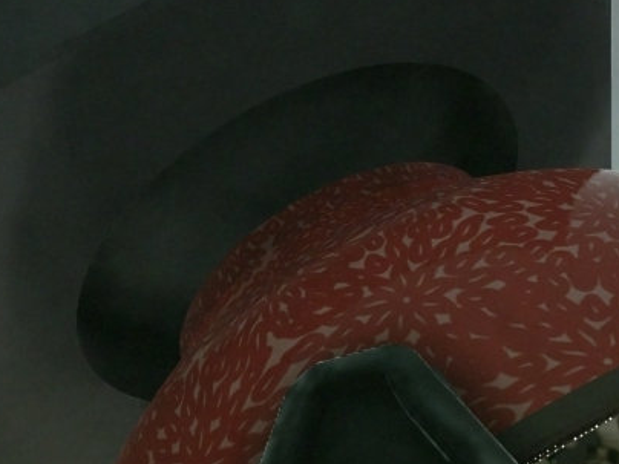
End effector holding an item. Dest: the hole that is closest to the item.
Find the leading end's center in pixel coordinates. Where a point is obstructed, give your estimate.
[340, 286]
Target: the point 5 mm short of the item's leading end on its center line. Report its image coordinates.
[356, 310]
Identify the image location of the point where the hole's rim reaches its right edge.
[515, 124]
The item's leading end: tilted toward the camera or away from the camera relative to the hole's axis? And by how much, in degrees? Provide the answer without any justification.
1 degree away
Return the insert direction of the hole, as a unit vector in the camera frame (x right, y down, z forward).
[-0.48, -0.67, 0.57]
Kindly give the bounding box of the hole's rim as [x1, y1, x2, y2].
[78, 64, 517, 403]
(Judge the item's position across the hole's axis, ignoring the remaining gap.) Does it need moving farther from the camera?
No.
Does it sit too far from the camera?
Yes.
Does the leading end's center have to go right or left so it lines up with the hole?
left
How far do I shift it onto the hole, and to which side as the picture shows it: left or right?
0.6 mm to the left
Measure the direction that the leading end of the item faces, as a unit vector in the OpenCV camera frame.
[-0.47, -0.66, 0.58]
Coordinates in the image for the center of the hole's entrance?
[313, 249]
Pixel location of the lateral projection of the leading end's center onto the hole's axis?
[329, 276]
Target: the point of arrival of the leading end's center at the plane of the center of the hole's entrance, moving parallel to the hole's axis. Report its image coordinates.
[324, 260]
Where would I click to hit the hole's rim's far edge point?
[371, 343]
